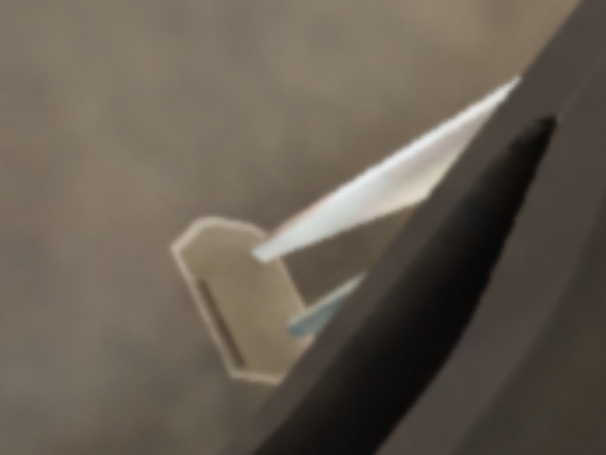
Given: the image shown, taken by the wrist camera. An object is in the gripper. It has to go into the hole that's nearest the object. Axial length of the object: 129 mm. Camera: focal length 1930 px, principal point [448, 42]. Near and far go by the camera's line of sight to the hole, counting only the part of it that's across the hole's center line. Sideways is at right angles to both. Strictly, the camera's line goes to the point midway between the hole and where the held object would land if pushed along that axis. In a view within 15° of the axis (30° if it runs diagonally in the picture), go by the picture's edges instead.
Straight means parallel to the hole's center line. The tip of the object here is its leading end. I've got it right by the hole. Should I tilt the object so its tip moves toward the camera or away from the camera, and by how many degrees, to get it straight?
Tip toward the camera, 3°

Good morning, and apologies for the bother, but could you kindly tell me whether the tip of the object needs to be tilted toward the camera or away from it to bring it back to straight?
Toward

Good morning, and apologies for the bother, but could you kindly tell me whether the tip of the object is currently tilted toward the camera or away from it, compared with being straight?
Away

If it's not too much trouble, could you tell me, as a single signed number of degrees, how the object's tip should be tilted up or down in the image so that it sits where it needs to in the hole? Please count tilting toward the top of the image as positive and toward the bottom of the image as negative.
-2°
